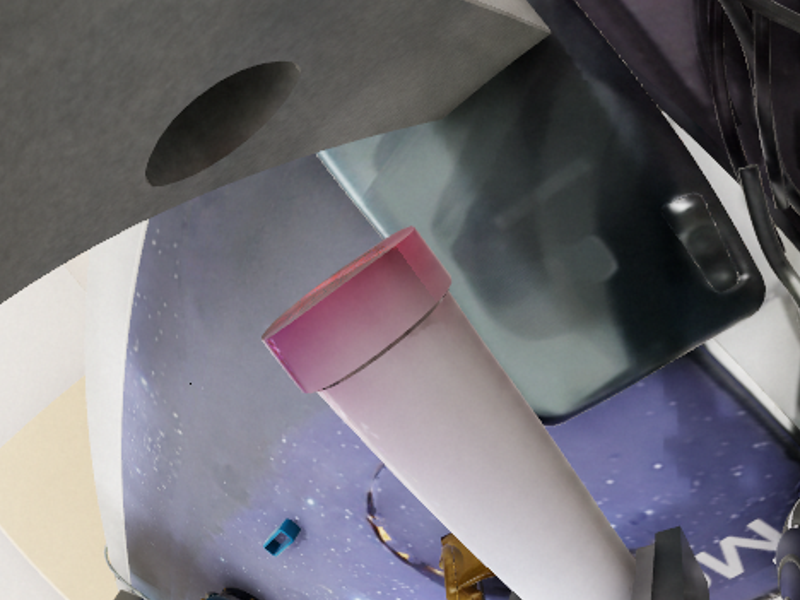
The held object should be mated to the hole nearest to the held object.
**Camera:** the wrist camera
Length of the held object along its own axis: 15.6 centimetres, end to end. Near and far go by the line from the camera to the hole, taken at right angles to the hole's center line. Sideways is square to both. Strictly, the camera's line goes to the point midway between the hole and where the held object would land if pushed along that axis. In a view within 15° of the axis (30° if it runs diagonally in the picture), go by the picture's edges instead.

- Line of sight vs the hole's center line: 63°
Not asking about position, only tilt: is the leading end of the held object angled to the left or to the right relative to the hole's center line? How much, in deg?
4° right
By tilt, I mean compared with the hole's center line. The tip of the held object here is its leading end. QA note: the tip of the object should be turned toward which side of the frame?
Left
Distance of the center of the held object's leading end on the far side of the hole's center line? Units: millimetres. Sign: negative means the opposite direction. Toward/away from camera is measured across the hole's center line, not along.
-2.7
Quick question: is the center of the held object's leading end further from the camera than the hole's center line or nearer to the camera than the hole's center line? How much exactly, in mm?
2.7 mm nearer
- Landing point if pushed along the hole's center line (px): (214,114)
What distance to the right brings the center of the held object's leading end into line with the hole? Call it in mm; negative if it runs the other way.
0.3
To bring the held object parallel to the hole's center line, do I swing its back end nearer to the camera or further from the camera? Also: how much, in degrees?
7° nearer
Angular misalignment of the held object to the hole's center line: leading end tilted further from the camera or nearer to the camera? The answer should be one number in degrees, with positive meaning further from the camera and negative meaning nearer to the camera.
-7
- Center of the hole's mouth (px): (223,122)
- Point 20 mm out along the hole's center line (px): (338,274)
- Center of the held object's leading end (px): (334,275)
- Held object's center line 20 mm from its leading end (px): (456,439)
